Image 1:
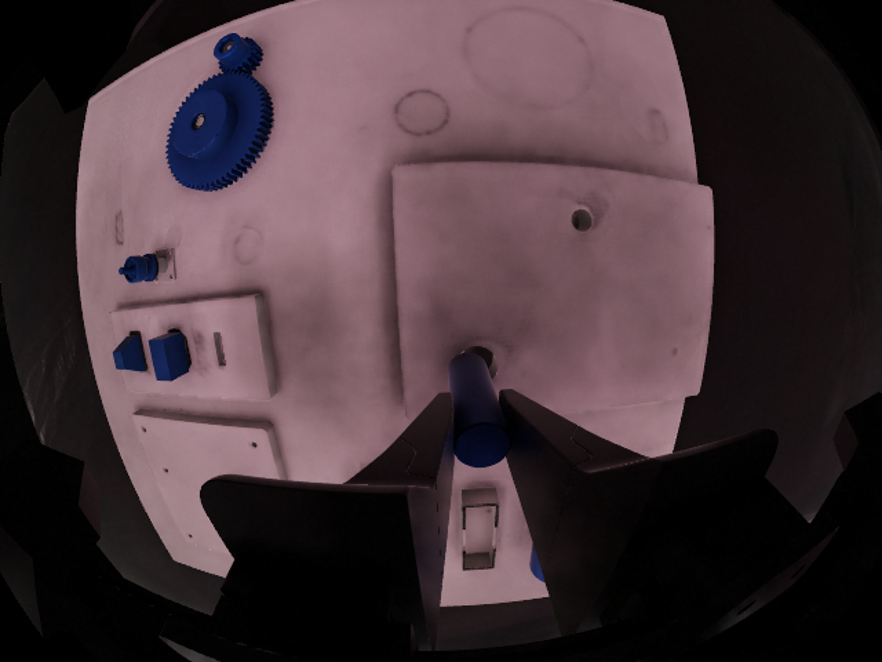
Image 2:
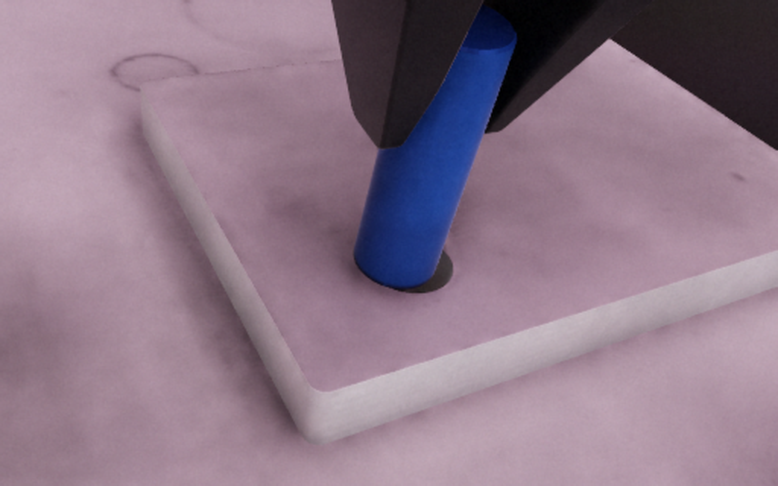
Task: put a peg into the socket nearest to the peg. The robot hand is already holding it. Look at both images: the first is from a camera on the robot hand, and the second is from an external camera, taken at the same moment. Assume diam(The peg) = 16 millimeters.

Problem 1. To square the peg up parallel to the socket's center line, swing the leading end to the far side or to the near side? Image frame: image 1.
far side

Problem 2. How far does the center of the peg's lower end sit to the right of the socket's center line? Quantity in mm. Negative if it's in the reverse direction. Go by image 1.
-4

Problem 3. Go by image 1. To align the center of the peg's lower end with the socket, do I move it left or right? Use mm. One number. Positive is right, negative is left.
4
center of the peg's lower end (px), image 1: (467, 370)
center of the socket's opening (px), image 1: (476, 366)
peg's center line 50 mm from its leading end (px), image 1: (482, 446)
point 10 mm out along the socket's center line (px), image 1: (479, 375)
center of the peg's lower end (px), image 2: (394, 259)
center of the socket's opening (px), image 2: (409, 262)
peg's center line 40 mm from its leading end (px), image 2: (447, 80)
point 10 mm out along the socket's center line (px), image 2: (417, 221)
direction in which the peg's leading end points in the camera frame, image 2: [-0.20, 0.71, 0.68]
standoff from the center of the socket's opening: 2 mm
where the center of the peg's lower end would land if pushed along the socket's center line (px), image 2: (392, 268)
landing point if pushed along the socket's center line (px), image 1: (466, 368)
